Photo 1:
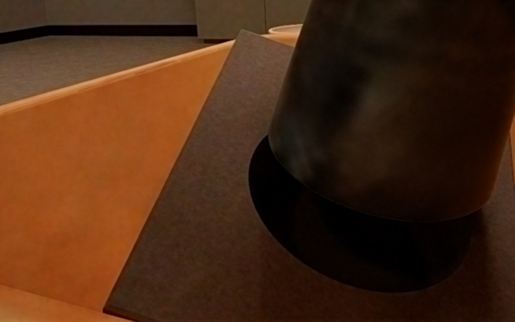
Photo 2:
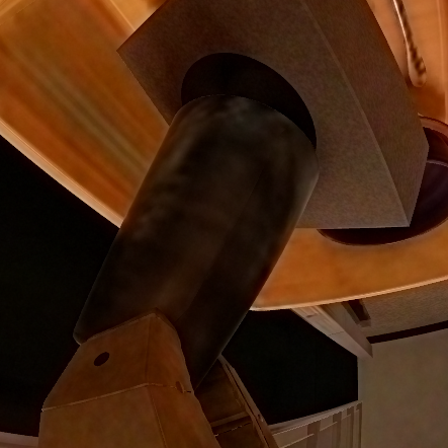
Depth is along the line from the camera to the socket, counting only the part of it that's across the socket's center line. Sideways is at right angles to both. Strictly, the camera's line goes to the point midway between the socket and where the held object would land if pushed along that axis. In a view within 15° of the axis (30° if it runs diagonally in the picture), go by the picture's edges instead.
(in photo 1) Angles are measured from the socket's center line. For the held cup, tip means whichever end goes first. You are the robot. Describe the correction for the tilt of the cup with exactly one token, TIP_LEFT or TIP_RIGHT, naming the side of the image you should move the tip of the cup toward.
TIP_LEFT

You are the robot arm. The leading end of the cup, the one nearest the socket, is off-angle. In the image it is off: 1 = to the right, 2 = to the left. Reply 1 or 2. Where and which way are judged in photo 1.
1

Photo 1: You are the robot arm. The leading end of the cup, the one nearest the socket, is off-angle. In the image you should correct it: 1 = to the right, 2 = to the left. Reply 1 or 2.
2

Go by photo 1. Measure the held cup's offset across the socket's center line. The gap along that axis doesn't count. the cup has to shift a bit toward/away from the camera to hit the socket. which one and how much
toward, 12 mm

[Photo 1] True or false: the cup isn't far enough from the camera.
False

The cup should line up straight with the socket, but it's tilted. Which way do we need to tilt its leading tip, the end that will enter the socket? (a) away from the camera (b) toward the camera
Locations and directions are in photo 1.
a

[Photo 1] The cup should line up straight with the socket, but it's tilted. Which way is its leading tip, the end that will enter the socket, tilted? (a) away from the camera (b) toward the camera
b

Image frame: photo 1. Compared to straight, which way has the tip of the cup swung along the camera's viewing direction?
Toward the camera
